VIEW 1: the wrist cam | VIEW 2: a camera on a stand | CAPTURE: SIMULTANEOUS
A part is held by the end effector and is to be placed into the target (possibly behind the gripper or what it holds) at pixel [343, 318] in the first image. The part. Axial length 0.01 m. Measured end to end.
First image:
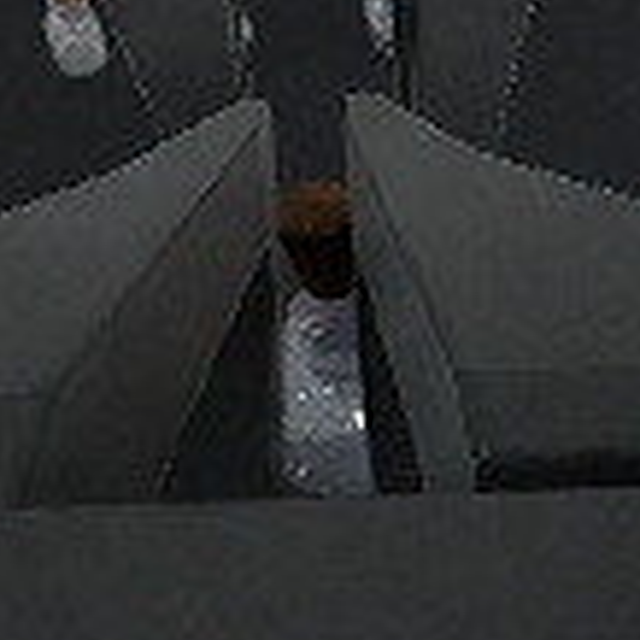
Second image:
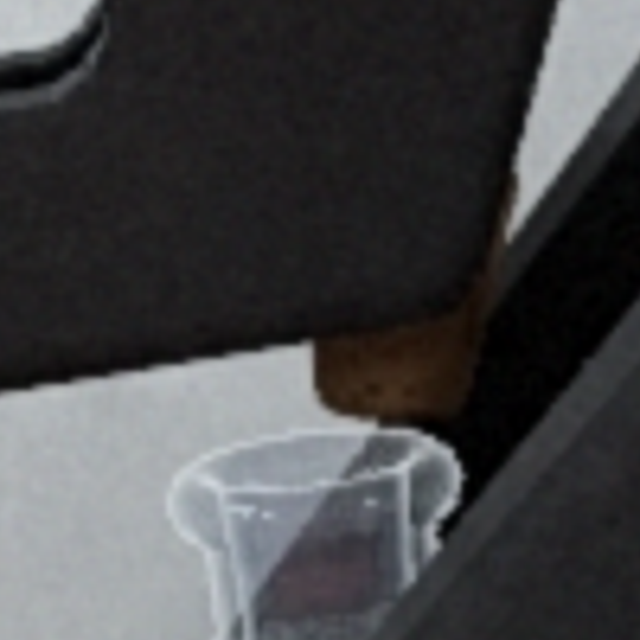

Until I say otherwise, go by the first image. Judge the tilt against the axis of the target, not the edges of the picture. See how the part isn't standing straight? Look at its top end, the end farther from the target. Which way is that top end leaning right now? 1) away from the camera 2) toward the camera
1
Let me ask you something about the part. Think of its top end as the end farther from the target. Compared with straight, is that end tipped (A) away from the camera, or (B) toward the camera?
A
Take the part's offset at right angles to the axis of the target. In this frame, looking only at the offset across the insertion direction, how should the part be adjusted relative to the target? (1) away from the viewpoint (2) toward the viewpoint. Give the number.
2
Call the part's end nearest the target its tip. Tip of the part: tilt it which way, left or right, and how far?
11° to the left
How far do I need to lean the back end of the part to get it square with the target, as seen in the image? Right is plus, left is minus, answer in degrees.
11°
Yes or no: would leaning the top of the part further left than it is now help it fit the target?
no
